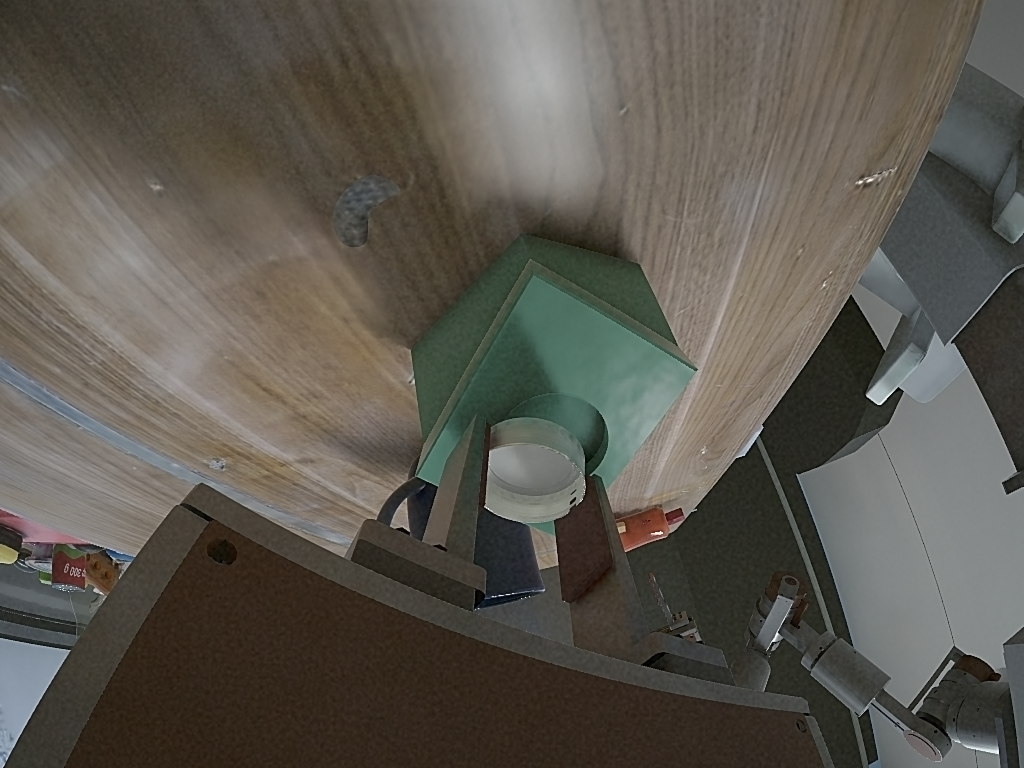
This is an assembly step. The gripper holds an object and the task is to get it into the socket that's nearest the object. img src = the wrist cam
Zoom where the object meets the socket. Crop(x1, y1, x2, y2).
crop(390, 300, 660, 570)
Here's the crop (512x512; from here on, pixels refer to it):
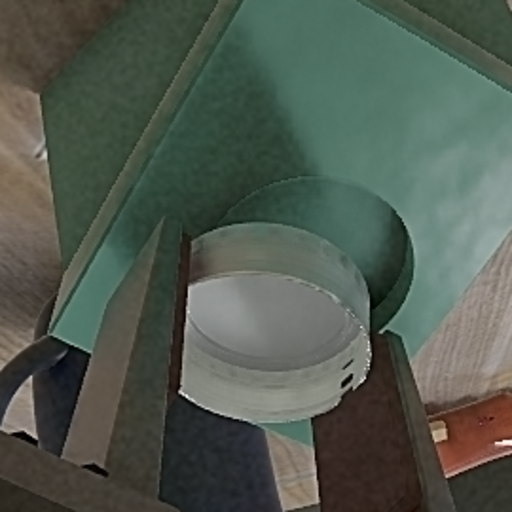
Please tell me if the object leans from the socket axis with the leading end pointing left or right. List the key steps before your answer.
Leading end at (266, 299)
10 mm back along its center line: (260, 339)
If it were straight, that would be at (268, 330)
The difference has a component of 8.3 px left
At about 5.71 px/mm, that's 8.3 / 5.71 = 1.5 mm
Its back end leans asin(1.5 / 10) = 9° that way, so its leading end points right
So: Right
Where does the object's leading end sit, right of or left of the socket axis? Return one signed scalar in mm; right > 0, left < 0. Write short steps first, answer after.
Leading end at (266, 299), socket at (309, 272)
Gap along the axis ≈ 8.6 mm
Pushed straight in, it lands at (264, 274)
Its miss has a component of 45.0 px left
Scale that way ≈ 5.22 px/mm
Offset = 45.0 / 5.22 = 8.6 mm
So: -8.6
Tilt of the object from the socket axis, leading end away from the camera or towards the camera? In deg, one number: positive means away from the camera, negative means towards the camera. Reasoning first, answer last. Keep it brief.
Leading end at (266, 299)
10 mm back along its center line: (260, 339)
If it were straight, that would be at (268, 330)
The difference has a component of 8.5 px away from the camera
At about 4.63 px/mm, that's 8.5 / 4.63 = 1.8 mm
Its back end leans asin(1.8 / 10) = 10° that way, so its leading end points towards the camera
So: -10
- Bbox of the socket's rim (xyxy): [202, 176, 413, 357]
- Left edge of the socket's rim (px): (203, 283)
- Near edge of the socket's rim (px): (300, 177)
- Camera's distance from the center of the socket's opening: 18.0 cm
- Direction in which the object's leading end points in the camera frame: [0.12, -0.59, 0.80]
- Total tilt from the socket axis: 14 deg
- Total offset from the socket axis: 8.6 mm
